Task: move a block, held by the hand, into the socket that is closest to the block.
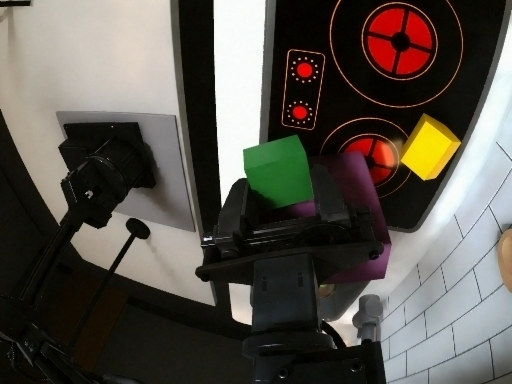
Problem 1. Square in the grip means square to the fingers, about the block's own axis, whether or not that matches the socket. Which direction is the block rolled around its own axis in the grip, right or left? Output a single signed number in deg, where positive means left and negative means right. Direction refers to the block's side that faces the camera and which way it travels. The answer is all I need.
-7.1

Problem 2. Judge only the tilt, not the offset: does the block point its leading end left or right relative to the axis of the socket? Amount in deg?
Right, 1.2°

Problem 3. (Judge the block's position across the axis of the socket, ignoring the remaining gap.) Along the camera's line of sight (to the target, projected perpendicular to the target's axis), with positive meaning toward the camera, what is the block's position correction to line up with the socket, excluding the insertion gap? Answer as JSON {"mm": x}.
{"mm": 22}

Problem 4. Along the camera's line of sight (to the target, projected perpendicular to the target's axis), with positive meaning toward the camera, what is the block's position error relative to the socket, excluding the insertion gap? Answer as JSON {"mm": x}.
{"mm": -22}

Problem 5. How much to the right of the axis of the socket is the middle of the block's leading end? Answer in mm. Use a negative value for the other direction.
-6

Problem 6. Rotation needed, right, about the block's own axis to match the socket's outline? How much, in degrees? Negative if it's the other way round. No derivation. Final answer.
-12.1

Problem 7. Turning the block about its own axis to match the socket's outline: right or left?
Left

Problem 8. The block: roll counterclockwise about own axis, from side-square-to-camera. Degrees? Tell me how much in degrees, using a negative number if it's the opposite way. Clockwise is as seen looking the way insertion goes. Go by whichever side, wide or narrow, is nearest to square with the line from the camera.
-1.0
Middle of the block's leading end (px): (284, 193)
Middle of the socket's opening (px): (299, 219)
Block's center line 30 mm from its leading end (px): (274, 159)
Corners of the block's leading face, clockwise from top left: (257, 189), (306, 176), (314, 198), (260, 212)
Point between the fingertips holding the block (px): (282, 183)
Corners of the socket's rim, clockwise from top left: (270, 207), (329, 200), (333, 233), (266, 239)
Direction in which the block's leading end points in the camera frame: [0.28, 0.75, 0.60]
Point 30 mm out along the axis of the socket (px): (292, 184)
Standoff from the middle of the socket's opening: 7 mm
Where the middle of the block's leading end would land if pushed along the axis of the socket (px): (286, 201)
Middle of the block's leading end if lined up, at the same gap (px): (298, 211)
